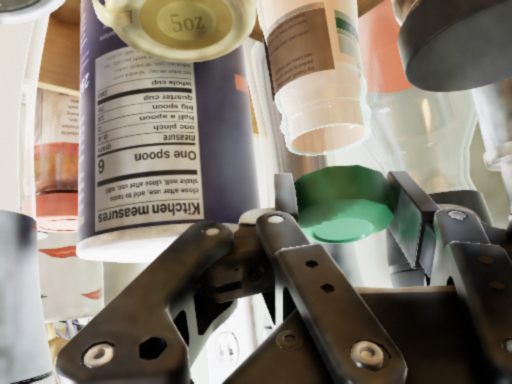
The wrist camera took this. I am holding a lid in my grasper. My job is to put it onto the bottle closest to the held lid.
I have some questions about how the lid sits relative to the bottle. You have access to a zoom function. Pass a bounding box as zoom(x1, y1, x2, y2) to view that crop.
zoom(270, 120, 430, 280)
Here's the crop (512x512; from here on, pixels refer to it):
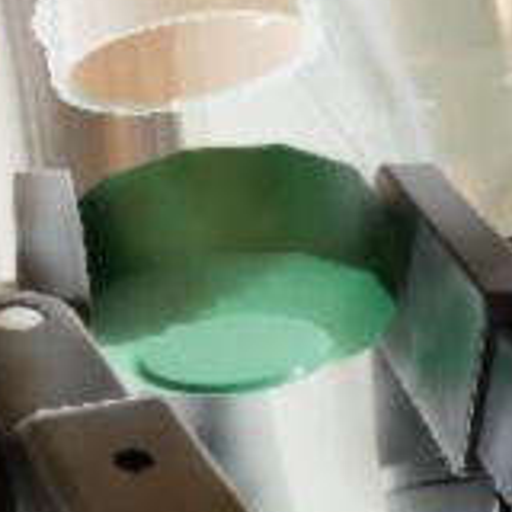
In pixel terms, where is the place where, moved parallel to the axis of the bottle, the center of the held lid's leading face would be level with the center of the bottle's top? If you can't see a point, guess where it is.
(189, 75)
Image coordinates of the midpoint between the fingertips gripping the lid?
(214, 236)
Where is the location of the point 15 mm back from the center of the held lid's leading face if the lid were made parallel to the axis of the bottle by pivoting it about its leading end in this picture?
(232, 347)
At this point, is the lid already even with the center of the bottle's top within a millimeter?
no
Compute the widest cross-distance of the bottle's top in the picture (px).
277 px
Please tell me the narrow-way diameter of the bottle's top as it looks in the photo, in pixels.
94 px
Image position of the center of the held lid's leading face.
(213, 231)
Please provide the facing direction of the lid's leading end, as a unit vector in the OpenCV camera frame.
[-0.02, -0.87, 0.49]
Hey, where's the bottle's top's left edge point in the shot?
(52, 91)
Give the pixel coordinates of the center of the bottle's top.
(186, 67)
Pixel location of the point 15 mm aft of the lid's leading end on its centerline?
(228, 338)
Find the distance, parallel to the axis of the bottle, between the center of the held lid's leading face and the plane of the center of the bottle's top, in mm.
21.2 mm
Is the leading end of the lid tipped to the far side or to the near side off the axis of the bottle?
far side
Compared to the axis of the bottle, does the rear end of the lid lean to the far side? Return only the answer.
no
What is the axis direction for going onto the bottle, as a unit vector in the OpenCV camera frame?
[-0.10, -0.96, 0.25]
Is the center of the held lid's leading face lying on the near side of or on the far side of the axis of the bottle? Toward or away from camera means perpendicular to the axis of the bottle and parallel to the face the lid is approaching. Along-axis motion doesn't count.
far side
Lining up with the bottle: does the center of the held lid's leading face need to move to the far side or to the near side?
near side
